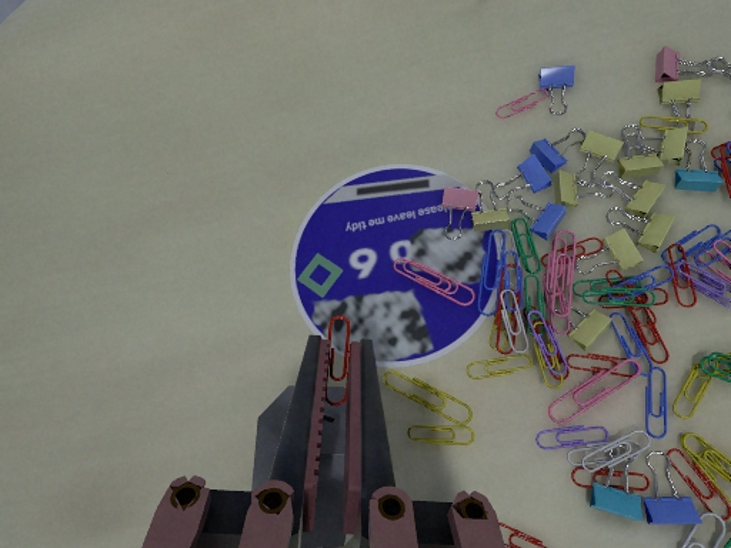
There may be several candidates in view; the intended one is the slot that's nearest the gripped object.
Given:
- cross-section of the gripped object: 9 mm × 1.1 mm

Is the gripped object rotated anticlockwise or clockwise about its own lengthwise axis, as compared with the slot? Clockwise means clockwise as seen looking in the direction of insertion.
anticlockwise
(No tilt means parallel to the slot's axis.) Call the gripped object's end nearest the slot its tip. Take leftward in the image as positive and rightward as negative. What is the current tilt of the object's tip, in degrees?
-3°
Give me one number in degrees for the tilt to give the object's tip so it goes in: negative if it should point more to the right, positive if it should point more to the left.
+3°
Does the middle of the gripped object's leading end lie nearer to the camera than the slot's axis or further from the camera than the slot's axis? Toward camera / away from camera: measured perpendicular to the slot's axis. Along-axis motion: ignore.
nearer
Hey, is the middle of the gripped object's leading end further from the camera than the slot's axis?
no
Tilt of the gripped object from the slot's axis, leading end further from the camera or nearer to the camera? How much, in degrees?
nearer, 10°
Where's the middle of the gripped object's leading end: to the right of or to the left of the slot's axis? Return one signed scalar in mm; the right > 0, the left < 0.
4.6
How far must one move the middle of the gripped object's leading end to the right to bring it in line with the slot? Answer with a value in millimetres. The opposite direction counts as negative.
-4.6
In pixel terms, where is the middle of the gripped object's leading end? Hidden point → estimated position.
(335, 405)
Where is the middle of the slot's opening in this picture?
(321, 416)
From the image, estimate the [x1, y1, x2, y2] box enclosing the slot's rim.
[308, 410, 334, 422]
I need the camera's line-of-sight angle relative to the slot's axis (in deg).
53°
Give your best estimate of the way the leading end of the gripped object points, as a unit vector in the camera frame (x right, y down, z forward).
[-0.09, 0.98, 0.17]
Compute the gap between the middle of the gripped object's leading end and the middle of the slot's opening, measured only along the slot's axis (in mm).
14.0 mm
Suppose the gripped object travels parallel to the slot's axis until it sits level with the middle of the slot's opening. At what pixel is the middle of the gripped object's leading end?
(330, 437)
